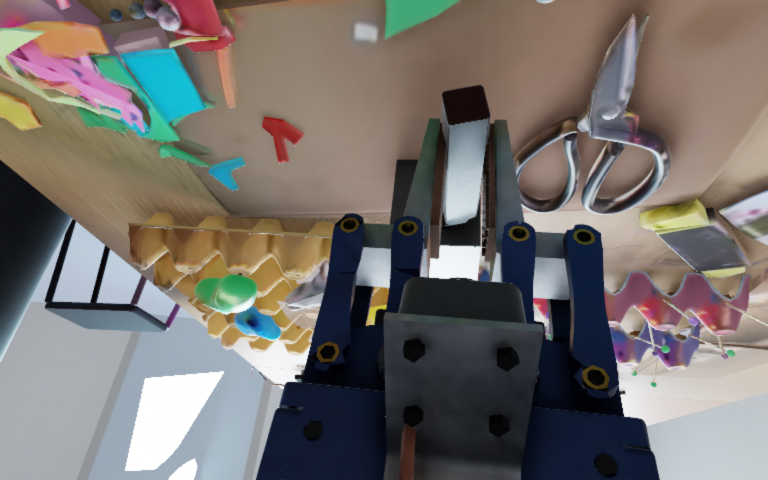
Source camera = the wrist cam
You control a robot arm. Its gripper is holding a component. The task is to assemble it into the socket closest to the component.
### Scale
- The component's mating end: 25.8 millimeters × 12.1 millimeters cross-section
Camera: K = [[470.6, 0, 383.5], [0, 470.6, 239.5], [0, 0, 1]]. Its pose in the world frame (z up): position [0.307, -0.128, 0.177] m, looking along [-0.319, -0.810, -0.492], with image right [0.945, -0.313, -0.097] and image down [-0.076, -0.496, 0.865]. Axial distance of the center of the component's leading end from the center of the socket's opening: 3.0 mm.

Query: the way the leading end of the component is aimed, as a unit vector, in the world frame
[-0.20, -0.94, -0.29]

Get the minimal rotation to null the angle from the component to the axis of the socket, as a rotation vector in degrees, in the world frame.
[-16, 3, 1]

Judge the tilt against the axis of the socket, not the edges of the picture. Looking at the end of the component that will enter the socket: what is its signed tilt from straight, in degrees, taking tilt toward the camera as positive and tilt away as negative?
-16.7°

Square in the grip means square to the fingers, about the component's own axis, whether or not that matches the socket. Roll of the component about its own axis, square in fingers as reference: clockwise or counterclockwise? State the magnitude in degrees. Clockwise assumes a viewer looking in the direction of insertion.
14.8 deg counterclockwise

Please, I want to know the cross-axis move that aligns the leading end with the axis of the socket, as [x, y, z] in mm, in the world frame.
[-15.1, 2.9, -0.4]

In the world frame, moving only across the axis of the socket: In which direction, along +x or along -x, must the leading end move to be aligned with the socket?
-x

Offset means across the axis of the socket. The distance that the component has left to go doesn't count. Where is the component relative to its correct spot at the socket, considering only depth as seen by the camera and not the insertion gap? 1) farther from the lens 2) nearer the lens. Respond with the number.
2

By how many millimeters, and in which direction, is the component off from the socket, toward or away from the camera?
2 mm toward the camera

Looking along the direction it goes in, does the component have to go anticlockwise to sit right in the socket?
No

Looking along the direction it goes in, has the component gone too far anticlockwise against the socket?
Yes

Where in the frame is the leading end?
(452, 216)

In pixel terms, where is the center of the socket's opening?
(427, 217)

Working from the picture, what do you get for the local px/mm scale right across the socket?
1.6

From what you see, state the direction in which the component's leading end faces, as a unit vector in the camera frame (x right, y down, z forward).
[0.13, 0.23, 0.96]

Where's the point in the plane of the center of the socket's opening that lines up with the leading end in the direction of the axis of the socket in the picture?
(452, 218)

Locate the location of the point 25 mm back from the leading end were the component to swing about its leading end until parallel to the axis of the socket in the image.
(452, 191)
